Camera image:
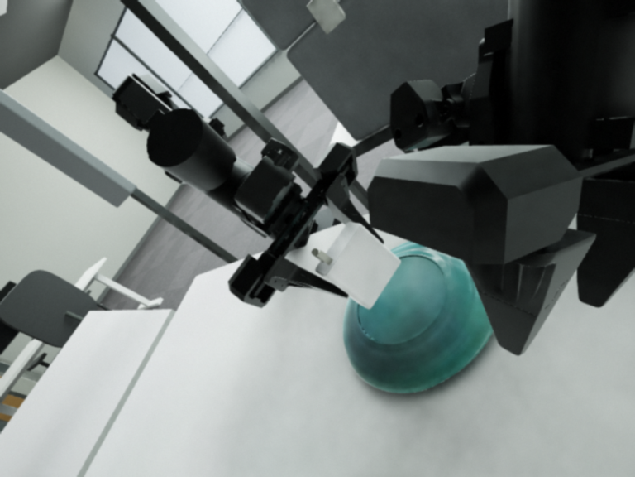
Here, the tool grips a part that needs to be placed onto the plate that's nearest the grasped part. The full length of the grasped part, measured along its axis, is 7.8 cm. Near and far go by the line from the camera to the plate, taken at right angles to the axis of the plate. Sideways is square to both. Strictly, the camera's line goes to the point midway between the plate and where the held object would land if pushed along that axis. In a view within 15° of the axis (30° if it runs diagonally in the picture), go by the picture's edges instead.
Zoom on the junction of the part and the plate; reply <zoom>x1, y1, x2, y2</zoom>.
<zoom>310, 200, 500, 390</zoom>
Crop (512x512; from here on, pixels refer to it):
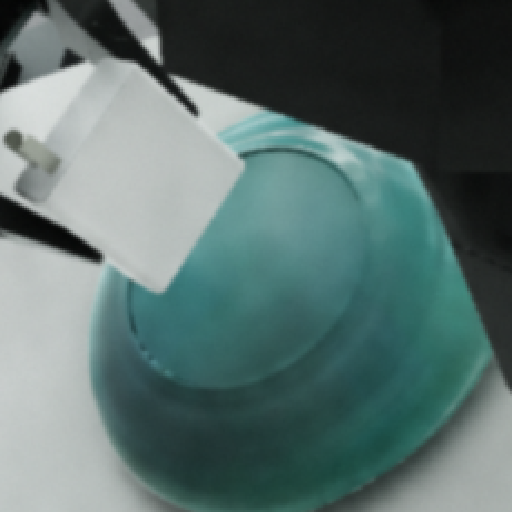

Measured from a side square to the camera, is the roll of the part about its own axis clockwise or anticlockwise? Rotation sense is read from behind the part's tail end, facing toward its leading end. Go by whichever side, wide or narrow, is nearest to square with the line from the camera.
anticlockwise

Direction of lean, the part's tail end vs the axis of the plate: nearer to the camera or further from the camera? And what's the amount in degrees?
further, 5°

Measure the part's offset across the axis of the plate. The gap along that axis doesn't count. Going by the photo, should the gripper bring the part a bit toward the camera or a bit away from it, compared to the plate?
A bit toward the camera, 5.8 mm.

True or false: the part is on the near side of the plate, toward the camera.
False

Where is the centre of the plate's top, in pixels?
(235, 262)

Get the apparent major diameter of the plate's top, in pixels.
297 px

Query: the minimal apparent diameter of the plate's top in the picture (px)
224 px

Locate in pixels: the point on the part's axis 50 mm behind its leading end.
(96, 145)

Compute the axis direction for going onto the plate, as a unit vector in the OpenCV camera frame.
[0.65, 0.58, 0.49]

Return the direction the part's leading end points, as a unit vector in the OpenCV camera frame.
[0.71, 0.58, 0.41]

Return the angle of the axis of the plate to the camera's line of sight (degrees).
44°

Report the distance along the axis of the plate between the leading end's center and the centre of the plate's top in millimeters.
27.8 mm

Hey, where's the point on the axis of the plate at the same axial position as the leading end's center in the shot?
(195, 225)

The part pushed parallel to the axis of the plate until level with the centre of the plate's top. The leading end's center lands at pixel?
(225, 257)

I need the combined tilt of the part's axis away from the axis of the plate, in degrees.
6°
